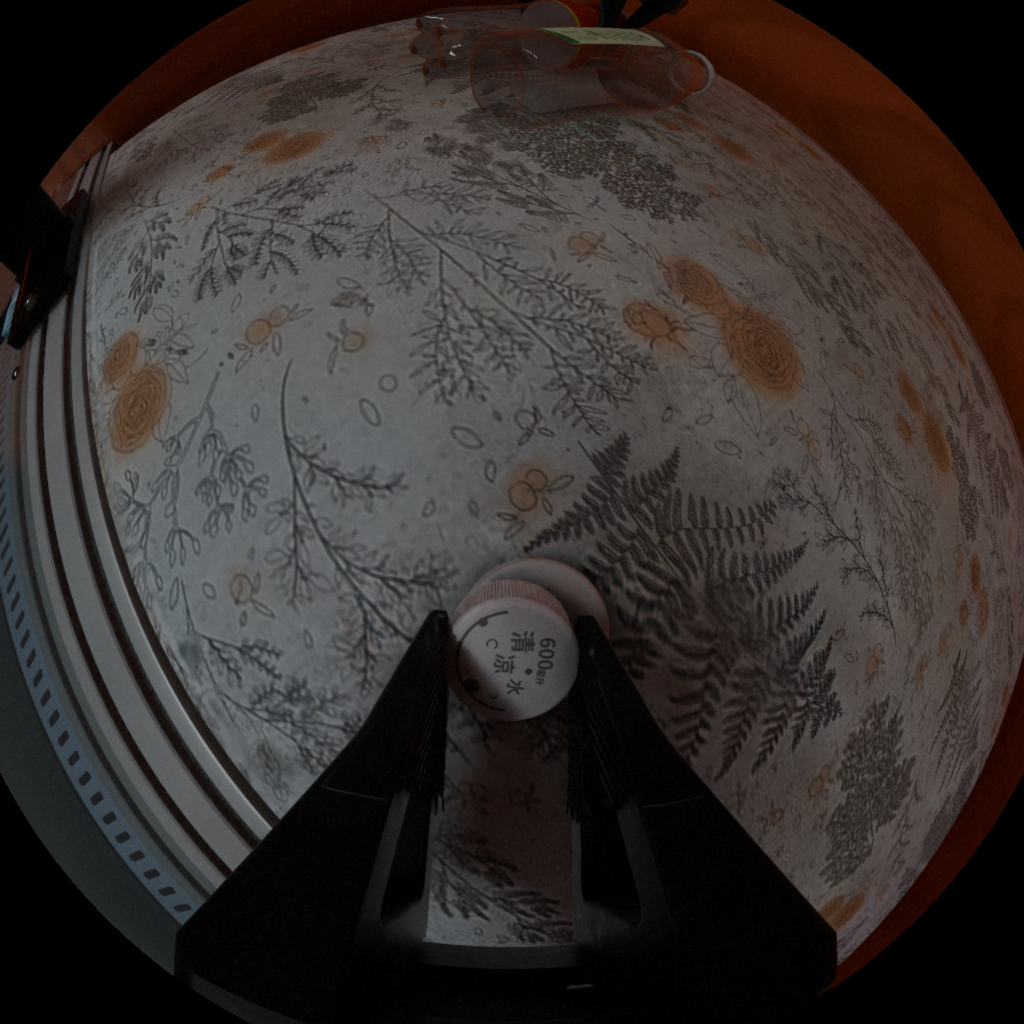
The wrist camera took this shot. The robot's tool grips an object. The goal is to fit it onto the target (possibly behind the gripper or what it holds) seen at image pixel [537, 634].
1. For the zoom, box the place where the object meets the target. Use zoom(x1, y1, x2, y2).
zoom(390, 470, 730, 810)
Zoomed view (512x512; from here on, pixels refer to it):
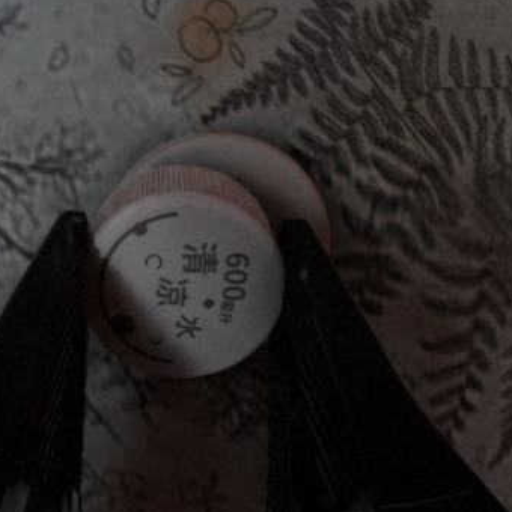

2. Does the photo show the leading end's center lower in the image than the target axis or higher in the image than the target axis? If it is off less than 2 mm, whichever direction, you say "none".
none

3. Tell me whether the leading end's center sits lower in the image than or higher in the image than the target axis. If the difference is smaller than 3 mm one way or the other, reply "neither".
neither

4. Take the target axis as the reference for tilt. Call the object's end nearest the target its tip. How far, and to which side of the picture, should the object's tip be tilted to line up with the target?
4° to the left

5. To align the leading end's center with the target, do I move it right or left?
Right

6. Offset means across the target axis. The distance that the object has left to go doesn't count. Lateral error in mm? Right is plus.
-7.2 mm

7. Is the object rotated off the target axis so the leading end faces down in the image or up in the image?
Up

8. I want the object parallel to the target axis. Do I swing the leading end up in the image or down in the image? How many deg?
11 degrees down
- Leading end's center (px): x=180, y=254
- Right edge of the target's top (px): x=332, y=242
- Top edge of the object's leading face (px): x=181, y=164
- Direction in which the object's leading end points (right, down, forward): [-0.02, -0.02, 1.00]
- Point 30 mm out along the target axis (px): x=262, y=283
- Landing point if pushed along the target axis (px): x=178, y=250
